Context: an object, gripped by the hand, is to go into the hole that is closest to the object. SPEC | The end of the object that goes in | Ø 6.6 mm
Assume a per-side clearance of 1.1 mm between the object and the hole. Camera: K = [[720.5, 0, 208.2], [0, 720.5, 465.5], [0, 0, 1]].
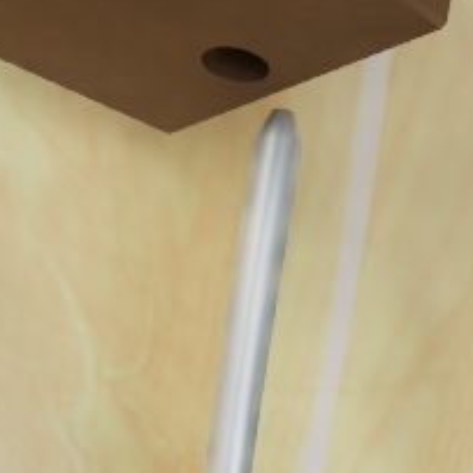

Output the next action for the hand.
Tilt the object's rear end 4° nearer to the camera, pivoting on its leading end. Shift the object 7.0 mm to the left. Then push it straight in.

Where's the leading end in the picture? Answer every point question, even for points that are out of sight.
[283, 112]

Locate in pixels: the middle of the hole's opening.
[235, 65]

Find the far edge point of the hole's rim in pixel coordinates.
[234, 81]

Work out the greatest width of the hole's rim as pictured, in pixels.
69 px

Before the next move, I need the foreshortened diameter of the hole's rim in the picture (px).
33 px

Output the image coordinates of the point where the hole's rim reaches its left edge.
[201, 59]

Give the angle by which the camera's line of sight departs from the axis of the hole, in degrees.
65°

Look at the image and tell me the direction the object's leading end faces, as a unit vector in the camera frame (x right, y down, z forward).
[0.17, -0.98, -0.14]

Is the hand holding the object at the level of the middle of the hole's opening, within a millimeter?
No

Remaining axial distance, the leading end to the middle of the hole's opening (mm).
4.8 mm

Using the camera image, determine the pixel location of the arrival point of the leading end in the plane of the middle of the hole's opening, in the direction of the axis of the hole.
[290, 74]
